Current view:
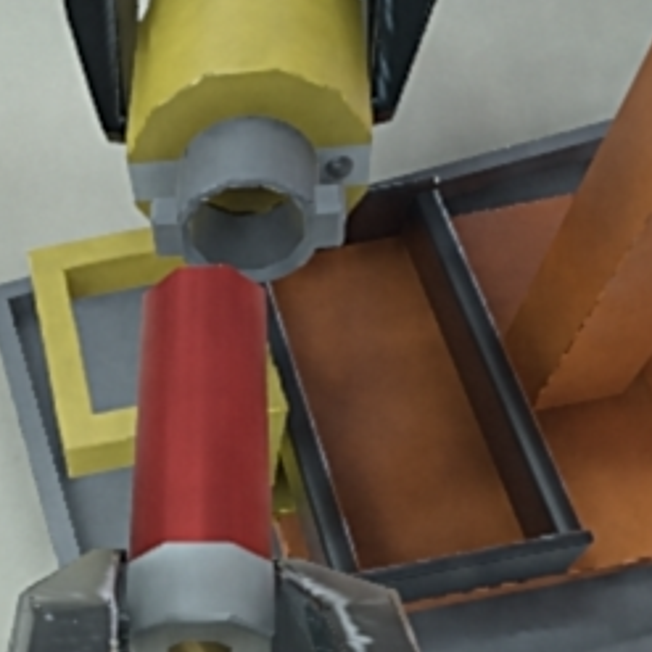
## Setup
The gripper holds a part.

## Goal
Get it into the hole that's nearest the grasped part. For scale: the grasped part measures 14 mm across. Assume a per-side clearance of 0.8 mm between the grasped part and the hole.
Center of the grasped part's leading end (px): [204, 303]
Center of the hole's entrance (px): [246, 235]
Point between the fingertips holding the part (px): [195, 579]
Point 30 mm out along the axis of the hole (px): [244, 414]
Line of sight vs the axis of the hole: 45°
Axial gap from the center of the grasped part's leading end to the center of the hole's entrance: 22 mm
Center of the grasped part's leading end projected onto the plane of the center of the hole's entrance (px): [209, 176]
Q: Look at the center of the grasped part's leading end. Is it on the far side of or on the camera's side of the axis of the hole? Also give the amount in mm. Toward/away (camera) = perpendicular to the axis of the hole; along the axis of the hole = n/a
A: 10 mm to the camera's side
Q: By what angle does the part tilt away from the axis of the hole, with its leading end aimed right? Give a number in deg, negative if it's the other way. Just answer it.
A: -1
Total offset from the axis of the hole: 12 mm
